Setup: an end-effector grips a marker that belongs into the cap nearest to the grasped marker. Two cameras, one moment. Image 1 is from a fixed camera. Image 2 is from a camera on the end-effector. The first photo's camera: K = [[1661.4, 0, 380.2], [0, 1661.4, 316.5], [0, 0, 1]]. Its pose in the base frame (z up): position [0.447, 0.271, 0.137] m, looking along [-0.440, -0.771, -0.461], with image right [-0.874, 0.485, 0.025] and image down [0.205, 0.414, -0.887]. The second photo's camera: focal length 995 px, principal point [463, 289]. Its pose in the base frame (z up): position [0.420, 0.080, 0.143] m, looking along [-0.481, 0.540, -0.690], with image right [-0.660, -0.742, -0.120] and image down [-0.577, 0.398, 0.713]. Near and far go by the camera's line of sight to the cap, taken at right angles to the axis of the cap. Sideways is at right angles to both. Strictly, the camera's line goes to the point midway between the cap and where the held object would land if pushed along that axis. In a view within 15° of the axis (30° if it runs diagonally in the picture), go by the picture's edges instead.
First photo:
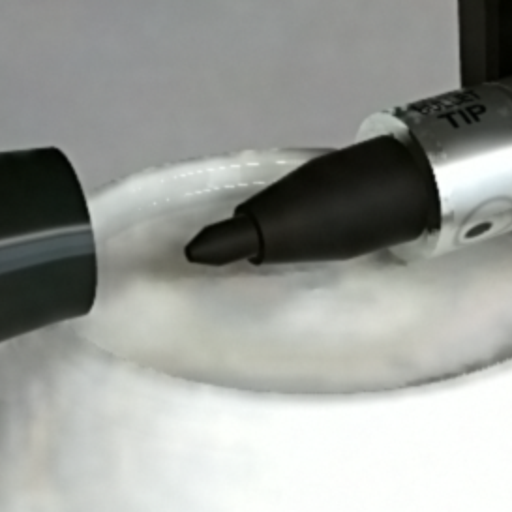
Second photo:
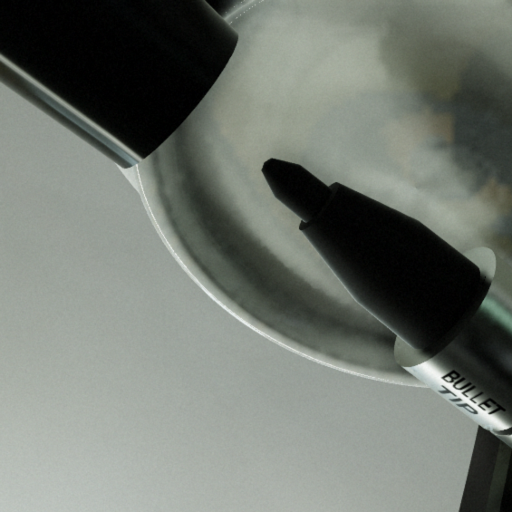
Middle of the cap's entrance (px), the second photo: [178, 98]
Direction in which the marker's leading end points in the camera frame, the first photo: [-0.83, 0.30, -0.48]
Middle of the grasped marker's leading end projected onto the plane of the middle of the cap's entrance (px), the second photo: [175, 89]
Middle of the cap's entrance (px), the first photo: [66, 231]
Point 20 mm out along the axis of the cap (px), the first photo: [267, 196]
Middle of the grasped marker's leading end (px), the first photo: [185, 255]
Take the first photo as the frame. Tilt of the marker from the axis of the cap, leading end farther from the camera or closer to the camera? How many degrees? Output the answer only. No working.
Closer, 3 degrees
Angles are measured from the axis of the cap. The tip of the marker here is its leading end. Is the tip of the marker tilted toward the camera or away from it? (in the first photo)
toward
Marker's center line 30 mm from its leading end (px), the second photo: [485, 339]
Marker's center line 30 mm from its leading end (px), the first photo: [446, 172]
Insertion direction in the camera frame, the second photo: [-0.66, -0.57, -0.49]
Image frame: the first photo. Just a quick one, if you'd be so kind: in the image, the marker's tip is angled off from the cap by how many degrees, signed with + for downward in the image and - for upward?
+6°
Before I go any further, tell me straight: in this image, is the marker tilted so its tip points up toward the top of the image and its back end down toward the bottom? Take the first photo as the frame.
No
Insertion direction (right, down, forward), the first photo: [-0.87, 0.19, -0.45]
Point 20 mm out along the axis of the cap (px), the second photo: [344, 235]
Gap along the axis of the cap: 11 mm
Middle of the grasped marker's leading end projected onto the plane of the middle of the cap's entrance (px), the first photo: [76, 275]
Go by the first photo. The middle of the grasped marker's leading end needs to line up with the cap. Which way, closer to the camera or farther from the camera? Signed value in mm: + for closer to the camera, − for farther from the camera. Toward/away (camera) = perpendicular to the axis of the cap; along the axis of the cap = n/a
-1
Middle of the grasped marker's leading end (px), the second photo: [264, 162]
